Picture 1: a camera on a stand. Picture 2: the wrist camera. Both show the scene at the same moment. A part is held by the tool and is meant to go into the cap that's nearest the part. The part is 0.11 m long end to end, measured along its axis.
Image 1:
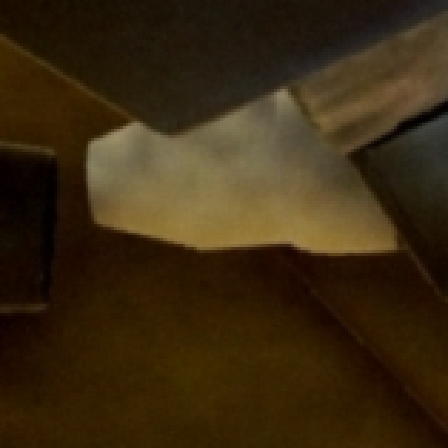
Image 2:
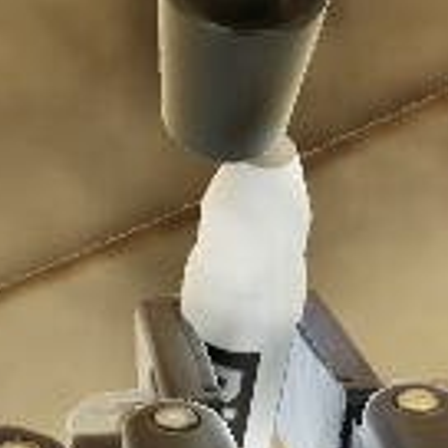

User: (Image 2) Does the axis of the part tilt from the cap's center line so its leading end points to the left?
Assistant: Yes
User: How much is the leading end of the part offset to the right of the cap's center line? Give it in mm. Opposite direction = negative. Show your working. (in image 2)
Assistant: Leading end at (265, 148), cap at (224, 117)
Gap along the axis ≈ 4.2 mm
Pushed straight in, it lands at (269, 126)
Its miss has a component of 46.5 px to the right
Scale that way ≈ 8.09 px/mm
Offset = 46.5 / 8.09 = 5.7 mm
Answer: 5.7
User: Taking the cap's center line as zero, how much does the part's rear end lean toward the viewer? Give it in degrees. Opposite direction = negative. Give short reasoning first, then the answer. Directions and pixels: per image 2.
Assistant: Leading end at (265, 148)
50 mm back along its center line: (225, 402)
If it were straight, that would be at (220, 355)
The difference has a component of 47.9 px toward the viewer
At about 5.42 px/mm, that's 47.9 / 5.42 = 8.8 mm
Its rear end leans asin(8.8 / 50) = 10° that way, so its leading end points away from the viewer
Answer: 10
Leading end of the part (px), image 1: (94, 182)
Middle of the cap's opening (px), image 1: (46, 229)
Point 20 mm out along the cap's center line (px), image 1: (255, 242)
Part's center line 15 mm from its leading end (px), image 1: (248, 170)
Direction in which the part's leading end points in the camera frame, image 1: [-0.99, 0.08, 0.15]
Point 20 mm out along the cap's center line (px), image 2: (208, 217)
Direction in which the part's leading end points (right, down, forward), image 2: [-0.02, -0.80, -0.60]
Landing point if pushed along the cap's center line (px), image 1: (52, 180)
